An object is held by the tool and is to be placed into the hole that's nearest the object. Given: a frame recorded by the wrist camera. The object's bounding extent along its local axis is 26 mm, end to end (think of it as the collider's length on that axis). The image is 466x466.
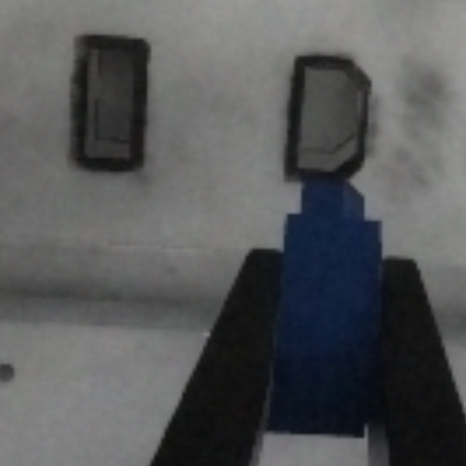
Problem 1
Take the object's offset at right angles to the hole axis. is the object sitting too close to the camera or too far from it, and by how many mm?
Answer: too far from the camera, 2.8 mm

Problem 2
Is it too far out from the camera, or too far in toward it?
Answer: Too far out from the camera, 2.8 mm.

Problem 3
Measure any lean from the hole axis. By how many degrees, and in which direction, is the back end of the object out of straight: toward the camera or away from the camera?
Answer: 15°, away from the camera

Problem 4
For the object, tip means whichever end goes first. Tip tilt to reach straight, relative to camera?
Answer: 15° away from the camera.

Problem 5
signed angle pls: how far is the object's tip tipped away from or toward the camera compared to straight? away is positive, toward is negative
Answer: -15°
